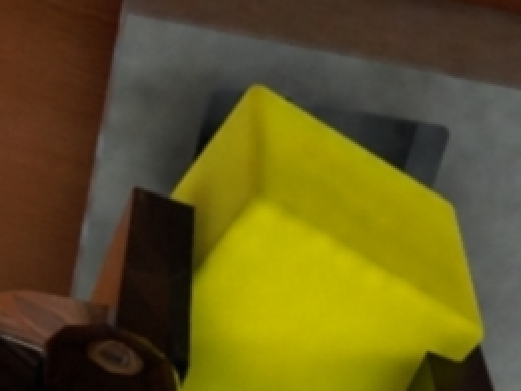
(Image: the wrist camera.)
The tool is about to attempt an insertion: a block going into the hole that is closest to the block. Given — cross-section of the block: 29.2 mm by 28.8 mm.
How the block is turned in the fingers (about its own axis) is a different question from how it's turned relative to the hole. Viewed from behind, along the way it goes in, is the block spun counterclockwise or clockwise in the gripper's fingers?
clockwise
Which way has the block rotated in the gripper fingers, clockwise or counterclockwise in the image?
Clockwise
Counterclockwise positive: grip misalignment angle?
-13°
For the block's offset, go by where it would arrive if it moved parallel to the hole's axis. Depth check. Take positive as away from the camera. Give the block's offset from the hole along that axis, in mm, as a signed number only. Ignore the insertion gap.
-2
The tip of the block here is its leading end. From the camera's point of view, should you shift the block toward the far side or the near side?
The far side
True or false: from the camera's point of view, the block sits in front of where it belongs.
True
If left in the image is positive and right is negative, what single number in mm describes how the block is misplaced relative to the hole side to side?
+2 mm
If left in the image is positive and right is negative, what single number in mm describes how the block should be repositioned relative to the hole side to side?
-2 mm
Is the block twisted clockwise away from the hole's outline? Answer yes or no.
Yes
